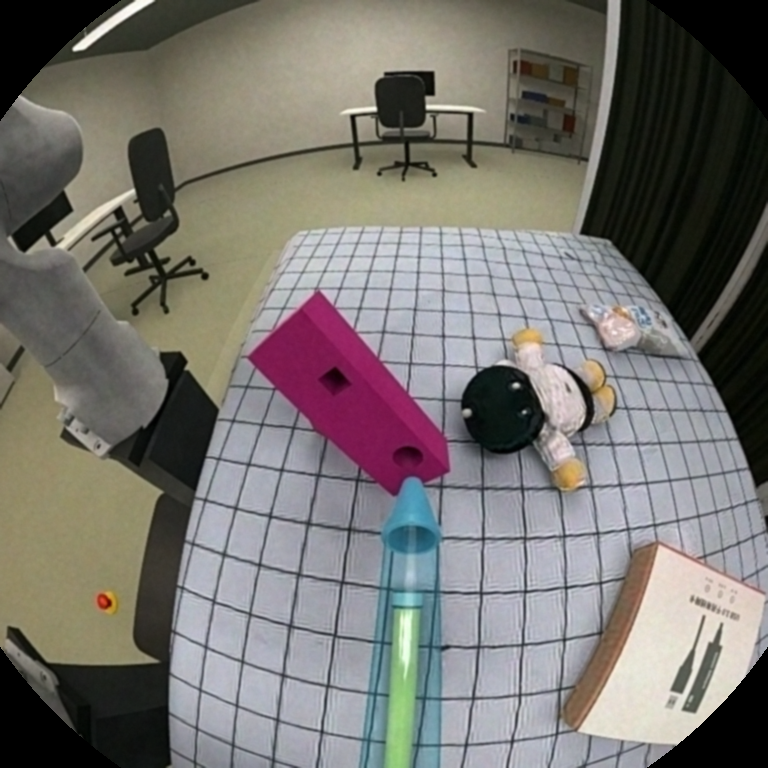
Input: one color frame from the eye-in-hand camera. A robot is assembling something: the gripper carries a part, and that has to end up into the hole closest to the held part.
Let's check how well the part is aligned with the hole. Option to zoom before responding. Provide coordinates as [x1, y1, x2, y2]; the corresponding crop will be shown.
[320, 410, 510, 600]
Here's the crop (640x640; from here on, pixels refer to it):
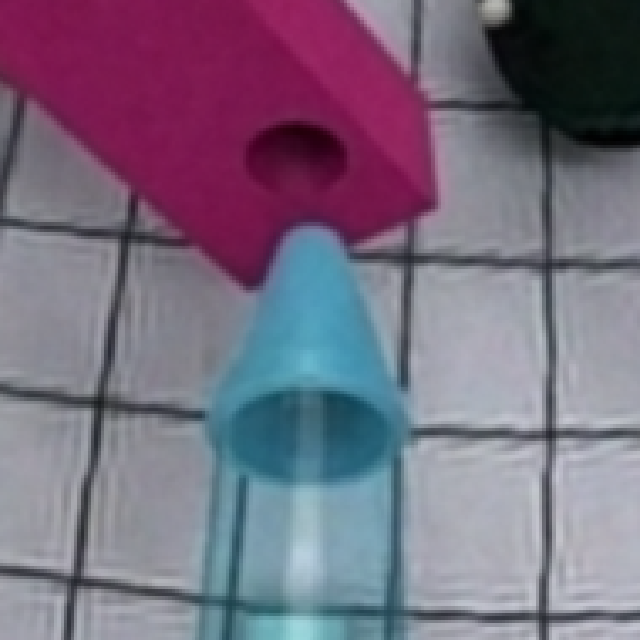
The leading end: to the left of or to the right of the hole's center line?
right
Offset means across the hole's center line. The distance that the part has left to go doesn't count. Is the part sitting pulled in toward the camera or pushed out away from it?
Pushed out away from the camera, 3.4 mm.
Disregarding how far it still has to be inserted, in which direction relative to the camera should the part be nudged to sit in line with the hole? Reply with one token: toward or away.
toward
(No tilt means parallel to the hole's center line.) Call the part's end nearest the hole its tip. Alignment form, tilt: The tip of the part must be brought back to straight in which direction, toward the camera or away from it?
The tip must be brought back 5° toward the camera.
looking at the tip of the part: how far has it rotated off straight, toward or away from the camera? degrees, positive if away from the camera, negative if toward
+5°
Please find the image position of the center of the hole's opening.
x=296, y=160
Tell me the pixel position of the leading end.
x=311, y=243
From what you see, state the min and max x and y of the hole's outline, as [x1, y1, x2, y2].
[244, 122, 347, 195]
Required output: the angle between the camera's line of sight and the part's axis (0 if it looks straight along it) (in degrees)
44
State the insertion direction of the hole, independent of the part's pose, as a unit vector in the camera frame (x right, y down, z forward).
[0.08, -0.52, 0.85]
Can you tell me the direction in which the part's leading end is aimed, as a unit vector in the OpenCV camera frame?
[0.08, -0.44, 0.89]
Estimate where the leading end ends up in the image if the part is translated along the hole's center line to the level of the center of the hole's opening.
x=312, y=172
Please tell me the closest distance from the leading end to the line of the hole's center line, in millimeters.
4.9
